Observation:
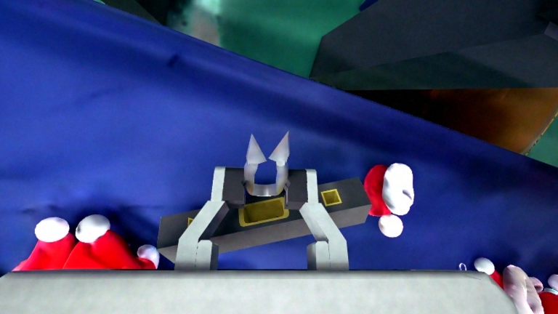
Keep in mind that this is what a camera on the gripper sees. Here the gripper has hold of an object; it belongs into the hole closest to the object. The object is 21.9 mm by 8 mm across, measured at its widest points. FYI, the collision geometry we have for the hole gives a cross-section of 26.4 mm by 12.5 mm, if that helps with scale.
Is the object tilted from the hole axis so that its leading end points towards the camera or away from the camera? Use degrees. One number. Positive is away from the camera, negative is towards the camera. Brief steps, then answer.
If it were straight, the object would be seen about 33° from end-on
It's seen about 10° from end-on
Its tail end leans 33 - 10 = 23° towards the camera, so its leading end points away from the camera
So: 23

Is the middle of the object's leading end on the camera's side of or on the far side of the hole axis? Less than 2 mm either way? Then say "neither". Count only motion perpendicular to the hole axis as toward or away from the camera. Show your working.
Leading end at [264, 190], hole at [263, 211]
Gap along the axis ≈ 5.2 mm
Pushed straight in, it lands at [265, 194]
Its miss has a component of 15.6 px away from the camera
Scale that way ≈ 1.29 px/mm
Offset = 15.6 / 1.29 = 12.1 mm
So: far side

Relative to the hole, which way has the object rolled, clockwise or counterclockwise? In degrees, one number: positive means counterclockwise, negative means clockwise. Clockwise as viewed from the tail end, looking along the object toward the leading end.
-9

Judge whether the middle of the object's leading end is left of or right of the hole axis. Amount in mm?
4.2 mm right

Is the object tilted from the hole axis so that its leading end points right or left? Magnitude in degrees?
3° left

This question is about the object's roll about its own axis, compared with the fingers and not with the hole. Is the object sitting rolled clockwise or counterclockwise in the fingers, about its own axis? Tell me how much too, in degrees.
2° counterclockwise
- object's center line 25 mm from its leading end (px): [265, 183]
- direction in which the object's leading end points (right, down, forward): [-0.08, 0.31, 0.95]
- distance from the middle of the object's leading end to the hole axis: 12.8 mm
